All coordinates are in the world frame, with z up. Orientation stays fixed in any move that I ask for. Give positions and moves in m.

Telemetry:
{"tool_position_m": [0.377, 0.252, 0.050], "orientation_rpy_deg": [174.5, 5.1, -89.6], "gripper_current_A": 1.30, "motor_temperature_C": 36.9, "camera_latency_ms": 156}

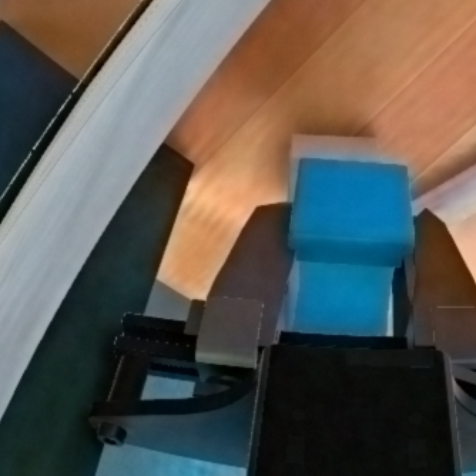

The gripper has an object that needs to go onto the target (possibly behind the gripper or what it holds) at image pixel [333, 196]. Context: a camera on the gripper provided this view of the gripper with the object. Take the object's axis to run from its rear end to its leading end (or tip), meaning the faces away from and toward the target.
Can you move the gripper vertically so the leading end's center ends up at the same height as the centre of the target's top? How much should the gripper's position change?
[0.000, 0.000, -0.023]
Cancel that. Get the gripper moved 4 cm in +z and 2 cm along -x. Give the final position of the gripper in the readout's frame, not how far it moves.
[0.357, 0.252, 0.090]
